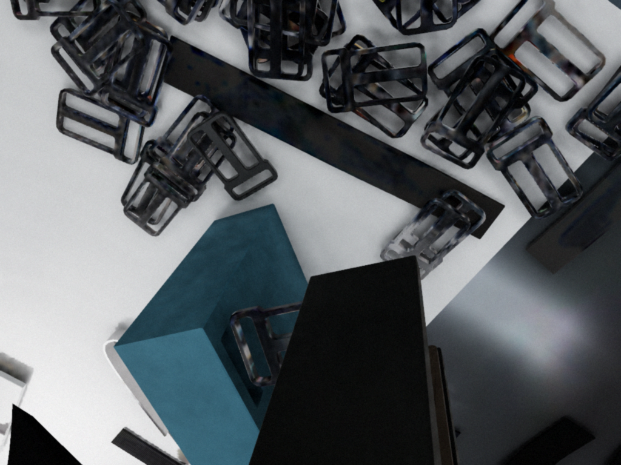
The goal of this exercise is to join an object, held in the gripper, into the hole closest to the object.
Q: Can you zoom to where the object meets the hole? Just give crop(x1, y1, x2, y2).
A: crop(80, 230, 310, 460)
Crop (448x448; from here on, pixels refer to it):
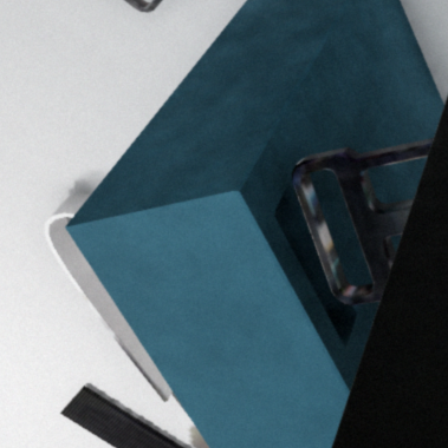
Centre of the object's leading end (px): (314, 234)
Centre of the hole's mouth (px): (317, 267)
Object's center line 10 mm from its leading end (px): (379, 221)
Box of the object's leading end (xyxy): [285, 161, 341, 307]
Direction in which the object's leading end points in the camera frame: [-0.92, 0.25, 0.29]
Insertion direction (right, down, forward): [-0.93, 0.24, 0.29]
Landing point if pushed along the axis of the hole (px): (275, 242)
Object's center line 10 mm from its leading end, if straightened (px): (379, 222)
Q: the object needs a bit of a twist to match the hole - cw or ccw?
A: ccw
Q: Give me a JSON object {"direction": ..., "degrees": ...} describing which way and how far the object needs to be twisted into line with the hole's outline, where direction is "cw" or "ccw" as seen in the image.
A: {"direction": "ccw", "degrees": 14}
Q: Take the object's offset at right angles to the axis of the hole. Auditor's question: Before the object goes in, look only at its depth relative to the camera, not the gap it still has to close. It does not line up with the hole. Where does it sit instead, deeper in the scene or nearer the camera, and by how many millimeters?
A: Nearer the camera, 11 mm
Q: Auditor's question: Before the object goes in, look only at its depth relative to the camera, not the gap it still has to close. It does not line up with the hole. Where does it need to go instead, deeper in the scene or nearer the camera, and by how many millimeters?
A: Deeper in the scene, 11 mm
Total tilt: 0 deg
